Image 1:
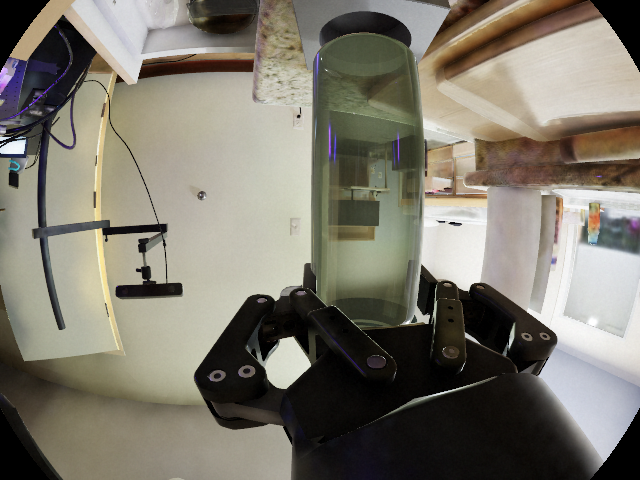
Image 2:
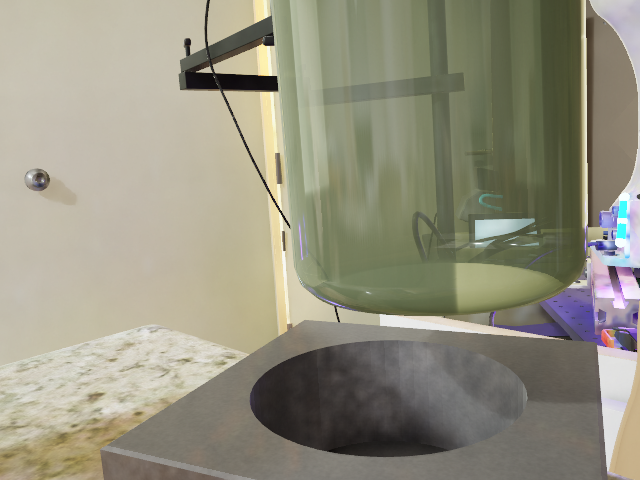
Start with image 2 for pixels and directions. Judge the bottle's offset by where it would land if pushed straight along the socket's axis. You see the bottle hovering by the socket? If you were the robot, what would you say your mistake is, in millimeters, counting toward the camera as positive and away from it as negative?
+1.1 mm
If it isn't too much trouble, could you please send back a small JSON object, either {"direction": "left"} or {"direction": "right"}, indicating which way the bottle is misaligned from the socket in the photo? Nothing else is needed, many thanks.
{"direction": "right"}
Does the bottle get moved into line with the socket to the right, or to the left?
left
